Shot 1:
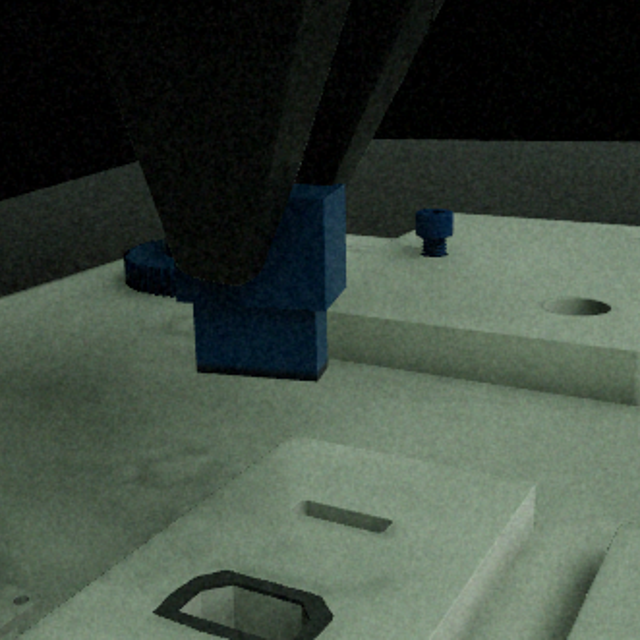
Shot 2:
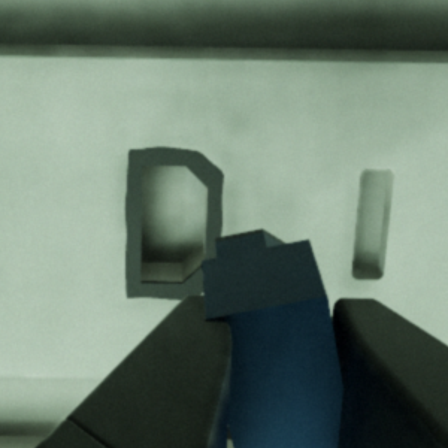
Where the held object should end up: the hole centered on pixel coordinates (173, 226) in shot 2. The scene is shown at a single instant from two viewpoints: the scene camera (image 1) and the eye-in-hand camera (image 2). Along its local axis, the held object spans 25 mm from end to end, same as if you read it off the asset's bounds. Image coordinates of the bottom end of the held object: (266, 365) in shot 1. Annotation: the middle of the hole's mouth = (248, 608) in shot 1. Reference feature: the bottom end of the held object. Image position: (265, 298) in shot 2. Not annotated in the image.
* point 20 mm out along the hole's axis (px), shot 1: (242, 474)
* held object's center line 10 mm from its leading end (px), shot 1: (263, 298)
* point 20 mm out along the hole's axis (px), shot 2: (176, 277)
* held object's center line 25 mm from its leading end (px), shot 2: (284, 403)
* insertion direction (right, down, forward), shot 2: [0.01, -0.38, 0.93]
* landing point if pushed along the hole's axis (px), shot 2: (244, 213)
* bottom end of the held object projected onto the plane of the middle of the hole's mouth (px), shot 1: (273, 568)

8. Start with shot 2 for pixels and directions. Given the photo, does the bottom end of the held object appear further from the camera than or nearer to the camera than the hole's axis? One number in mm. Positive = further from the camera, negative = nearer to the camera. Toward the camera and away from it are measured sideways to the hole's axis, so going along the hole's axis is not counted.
-0.4

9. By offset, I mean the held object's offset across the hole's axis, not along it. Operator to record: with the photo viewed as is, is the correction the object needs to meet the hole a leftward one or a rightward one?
Leftward

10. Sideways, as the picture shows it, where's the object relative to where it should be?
Too far right

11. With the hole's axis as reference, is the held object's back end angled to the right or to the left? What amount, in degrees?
left, 1°
